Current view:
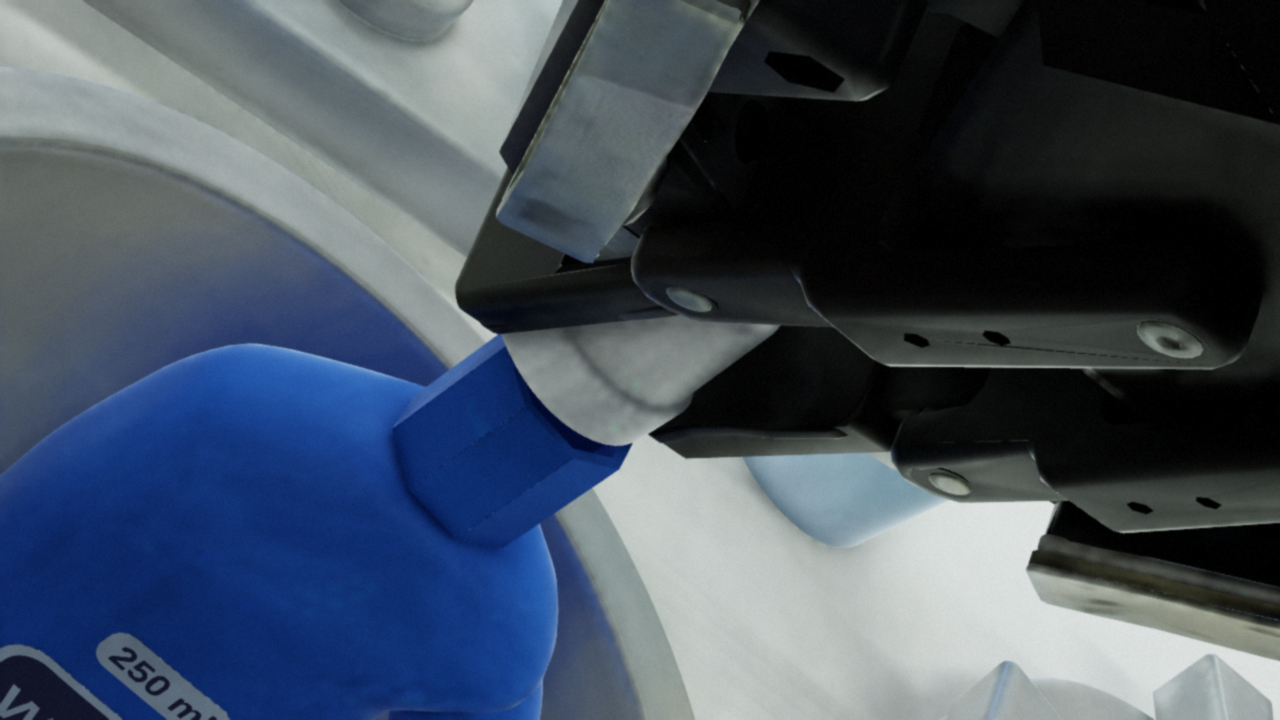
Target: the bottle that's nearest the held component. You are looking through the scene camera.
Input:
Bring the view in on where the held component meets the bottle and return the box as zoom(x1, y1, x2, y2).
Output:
zoom(410, 210, 770, 570)
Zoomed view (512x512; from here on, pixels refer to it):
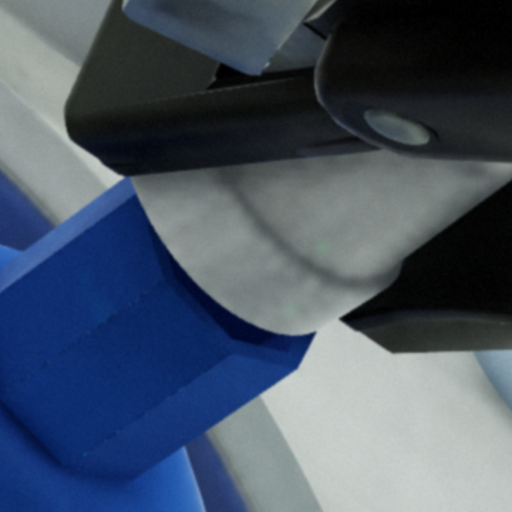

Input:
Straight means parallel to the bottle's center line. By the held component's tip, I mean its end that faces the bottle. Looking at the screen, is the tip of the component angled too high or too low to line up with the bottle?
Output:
Too high

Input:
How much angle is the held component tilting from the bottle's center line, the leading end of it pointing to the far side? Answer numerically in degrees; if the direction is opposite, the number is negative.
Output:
1

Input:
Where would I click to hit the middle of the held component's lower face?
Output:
x=234, y=192

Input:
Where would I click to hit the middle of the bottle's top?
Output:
x=232, y=257

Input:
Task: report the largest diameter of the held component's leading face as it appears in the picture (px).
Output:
324

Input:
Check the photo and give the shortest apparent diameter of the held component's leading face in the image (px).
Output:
172

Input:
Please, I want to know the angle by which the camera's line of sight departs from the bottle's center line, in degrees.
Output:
59

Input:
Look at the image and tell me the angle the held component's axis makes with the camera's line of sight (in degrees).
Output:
58

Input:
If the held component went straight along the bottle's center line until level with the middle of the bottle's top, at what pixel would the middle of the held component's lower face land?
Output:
x=209, y=209
